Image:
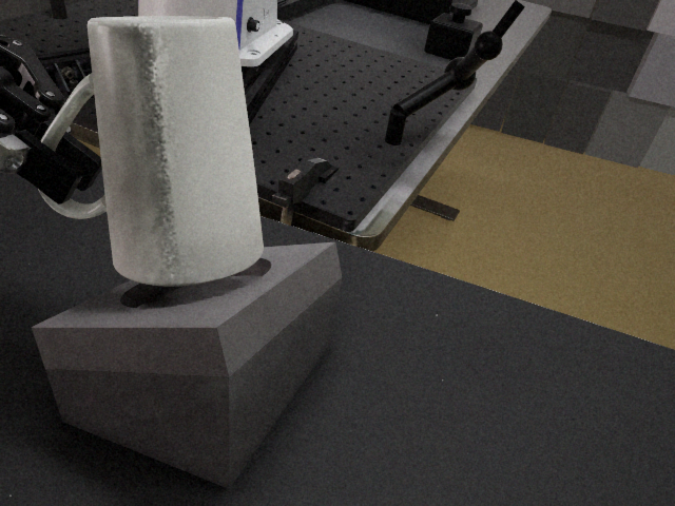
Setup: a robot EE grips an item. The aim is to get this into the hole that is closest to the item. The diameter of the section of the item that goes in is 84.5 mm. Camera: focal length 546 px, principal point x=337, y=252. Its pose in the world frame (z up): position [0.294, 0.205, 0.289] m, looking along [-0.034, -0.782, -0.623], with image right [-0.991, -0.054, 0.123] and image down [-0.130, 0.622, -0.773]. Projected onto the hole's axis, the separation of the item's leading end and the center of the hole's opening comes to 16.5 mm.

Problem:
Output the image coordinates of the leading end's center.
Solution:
x=190, y=253

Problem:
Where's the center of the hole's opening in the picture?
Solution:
x=197, y=279

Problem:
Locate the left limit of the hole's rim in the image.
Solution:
x=120, y=299

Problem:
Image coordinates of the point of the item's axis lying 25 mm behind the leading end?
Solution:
x=185, y=213

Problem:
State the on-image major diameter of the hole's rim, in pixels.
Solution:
156 px

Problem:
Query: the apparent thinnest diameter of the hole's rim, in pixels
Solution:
36 px

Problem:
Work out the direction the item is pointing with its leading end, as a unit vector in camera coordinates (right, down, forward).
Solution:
[0.00, 0.91, 0.42]

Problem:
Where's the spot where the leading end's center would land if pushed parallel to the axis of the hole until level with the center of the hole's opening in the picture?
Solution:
x=197, y=280

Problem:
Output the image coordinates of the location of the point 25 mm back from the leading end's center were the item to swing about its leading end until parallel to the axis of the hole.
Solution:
x=180, y=211

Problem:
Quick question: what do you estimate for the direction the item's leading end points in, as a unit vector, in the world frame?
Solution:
[-0.13, 0.24, -0.96]

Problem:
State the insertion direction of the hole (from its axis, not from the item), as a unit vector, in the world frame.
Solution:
[-0.30, 0.39, -0.87]

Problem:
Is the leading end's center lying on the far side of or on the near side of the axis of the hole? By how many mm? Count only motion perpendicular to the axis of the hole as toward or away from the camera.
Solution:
Hard to tell from this view: somewhere between 2.0 mm to the near side and 9.0 mm to the far side. I'd look again from closer, or from another side.

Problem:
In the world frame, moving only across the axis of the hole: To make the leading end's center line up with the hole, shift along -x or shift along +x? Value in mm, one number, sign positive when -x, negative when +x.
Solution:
0.2

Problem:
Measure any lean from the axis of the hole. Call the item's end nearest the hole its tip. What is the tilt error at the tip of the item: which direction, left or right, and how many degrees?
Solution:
Left, 6°

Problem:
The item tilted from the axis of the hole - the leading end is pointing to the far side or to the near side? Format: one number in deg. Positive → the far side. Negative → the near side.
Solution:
13
